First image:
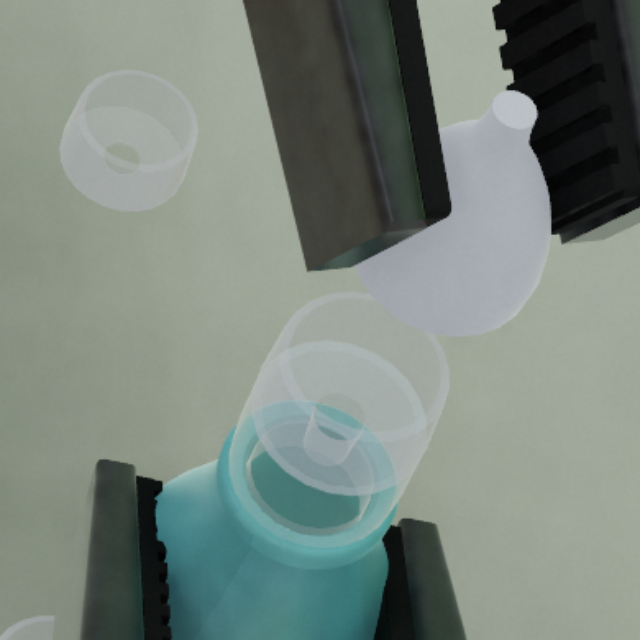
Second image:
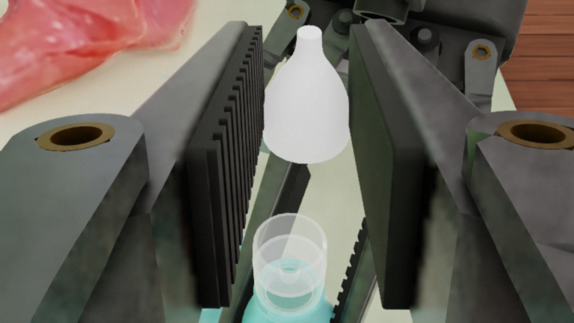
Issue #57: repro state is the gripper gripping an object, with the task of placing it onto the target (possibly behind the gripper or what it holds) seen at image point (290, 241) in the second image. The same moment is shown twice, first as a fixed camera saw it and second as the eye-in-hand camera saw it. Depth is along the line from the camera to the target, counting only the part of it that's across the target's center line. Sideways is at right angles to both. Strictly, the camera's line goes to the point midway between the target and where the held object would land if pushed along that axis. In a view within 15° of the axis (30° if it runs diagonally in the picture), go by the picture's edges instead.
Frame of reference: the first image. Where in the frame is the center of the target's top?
(365, 364)
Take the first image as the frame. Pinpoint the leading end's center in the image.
(442, 256)
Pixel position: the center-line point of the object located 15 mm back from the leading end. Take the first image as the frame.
(482, 173)
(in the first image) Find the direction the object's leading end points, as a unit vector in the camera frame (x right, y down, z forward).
[-0.28, 0.56, 0.78]
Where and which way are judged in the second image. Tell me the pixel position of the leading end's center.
(305, 131)
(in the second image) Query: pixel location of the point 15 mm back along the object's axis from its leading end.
(307, 78)
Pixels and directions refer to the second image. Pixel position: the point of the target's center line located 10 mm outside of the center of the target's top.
(290, 218)
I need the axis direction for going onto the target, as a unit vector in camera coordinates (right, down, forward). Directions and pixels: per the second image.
[0.00, 0.68, 0.74]
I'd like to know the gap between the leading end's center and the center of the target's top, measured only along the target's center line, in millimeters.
32.8
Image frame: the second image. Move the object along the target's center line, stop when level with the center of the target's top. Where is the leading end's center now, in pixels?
(302, 219)
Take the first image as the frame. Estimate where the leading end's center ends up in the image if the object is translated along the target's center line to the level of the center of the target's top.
(356, 423)
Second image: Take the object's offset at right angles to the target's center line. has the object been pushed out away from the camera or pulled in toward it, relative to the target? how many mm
pushed out away from the camera, 7.1 mm
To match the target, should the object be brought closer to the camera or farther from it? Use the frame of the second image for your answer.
Closer
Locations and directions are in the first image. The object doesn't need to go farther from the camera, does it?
Yes, it does.
